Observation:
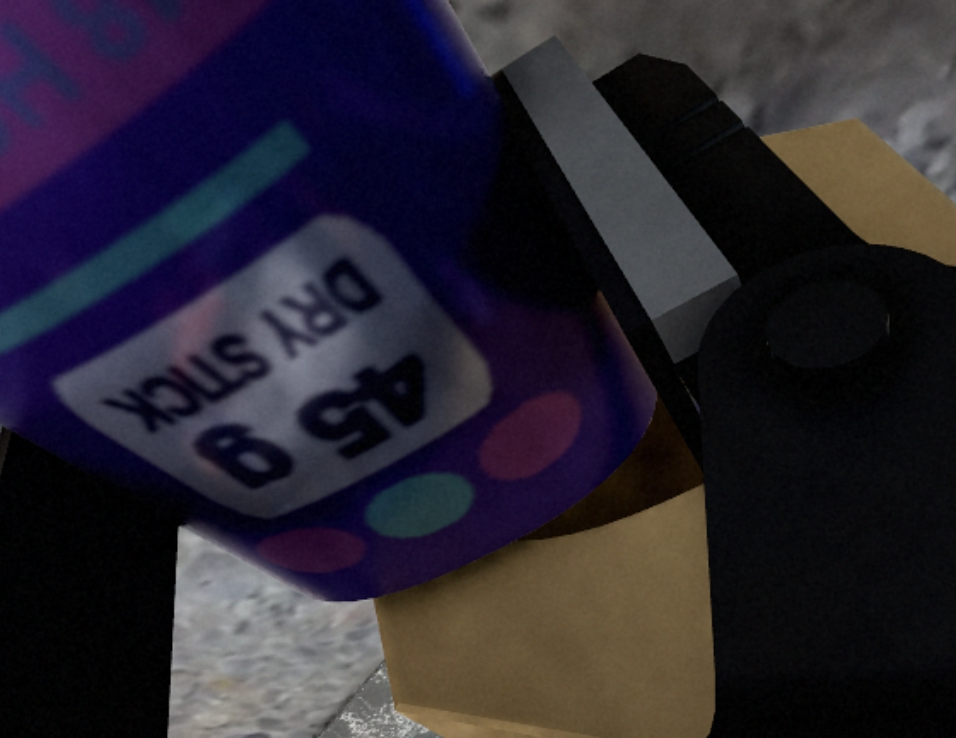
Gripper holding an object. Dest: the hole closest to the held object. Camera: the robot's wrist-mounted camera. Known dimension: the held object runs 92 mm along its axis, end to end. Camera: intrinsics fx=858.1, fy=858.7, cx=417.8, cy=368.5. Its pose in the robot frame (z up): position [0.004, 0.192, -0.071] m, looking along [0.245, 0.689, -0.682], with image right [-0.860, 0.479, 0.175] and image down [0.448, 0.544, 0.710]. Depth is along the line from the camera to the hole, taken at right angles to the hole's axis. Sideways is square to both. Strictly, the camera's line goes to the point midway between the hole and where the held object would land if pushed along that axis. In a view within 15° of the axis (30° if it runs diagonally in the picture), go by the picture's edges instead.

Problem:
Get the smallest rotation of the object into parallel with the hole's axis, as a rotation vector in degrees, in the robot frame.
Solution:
[3, 0, 0]
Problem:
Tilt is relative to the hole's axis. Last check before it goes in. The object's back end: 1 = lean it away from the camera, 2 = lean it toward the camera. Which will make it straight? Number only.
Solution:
1
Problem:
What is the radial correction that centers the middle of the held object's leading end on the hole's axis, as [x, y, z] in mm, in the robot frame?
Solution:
[-23.8, 0.0, 0.4]
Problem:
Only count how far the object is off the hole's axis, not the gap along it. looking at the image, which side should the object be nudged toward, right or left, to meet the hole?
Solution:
right
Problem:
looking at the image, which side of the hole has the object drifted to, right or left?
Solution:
left
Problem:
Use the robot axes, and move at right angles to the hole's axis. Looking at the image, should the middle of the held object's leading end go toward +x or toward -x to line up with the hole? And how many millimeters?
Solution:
23.8 mm -x
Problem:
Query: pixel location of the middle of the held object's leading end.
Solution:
(451, 458)
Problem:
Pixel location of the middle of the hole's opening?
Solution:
(640, 390)
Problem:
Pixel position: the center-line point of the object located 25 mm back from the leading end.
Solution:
(341, 353)
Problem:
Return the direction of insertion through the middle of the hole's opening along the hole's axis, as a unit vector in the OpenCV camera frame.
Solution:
[0.48, 0.54, 0.69]
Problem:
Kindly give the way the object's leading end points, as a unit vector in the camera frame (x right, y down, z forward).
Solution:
[0.47, 0.50, 0.72]
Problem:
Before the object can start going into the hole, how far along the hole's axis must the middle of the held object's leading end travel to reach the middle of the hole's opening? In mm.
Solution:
3.6 mm
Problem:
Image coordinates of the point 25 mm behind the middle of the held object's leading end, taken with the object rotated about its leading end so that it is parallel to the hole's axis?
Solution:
(340, 343)
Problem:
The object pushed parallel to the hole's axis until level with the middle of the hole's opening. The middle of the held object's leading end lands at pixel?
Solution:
(464, 472)
